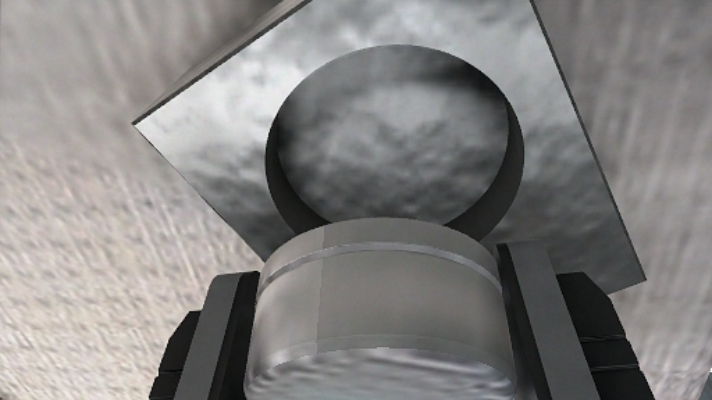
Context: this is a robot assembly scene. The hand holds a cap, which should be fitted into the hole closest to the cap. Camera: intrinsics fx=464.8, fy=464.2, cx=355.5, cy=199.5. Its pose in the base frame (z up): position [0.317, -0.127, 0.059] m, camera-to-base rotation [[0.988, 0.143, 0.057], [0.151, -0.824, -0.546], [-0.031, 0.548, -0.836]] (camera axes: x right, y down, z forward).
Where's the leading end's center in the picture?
(379, 290)

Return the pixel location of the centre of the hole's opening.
(392, 174)

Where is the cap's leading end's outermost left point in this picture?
(262, 294)

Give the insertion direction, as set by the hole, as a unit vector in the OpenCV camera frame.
[0.03, -0.55, 0.84]

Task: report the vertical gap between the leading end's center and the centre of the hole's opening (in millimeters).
13.1 mm

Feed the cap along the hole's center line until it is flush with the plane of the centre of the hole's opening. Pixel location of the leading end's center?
(378, 243)

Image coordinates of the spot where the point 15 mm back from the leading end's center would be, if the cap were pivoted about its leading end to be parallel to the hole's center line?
(380, 363)

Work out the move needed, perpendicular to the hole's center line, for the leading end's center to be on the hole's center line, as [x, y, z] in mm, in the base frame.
[-0.2, 15.7, 0.0]

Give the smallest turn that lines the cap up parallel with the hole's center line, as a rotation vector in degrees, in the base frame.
[-15, -4, 0]

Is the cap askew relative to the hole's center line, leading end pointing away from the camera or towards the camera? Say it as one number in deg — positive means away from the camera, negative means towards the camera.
-16

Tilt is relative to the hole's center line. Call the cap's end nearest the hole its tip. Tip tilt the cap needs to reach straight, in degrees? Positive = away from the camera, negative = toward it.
+16°

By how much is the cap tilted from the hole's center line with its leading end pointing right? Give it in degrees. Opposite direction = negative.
0

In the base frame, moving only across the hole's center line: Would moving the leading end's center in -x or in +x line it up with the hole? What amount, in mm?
-x, 0.2 mm

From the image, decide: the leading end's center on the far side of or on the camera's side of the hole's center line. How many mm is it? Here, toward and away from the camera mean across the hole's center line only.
Far side, 15.4 mm

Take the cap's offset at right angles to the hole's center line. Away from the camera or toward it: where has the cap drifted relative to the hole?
Away from it

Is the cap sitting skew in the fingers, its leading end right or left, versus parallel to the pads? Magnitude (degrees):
0 degrees

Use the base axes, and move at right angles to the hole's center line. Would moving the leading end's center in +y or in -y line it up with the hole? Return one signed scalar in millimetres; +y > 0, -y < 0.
15.7
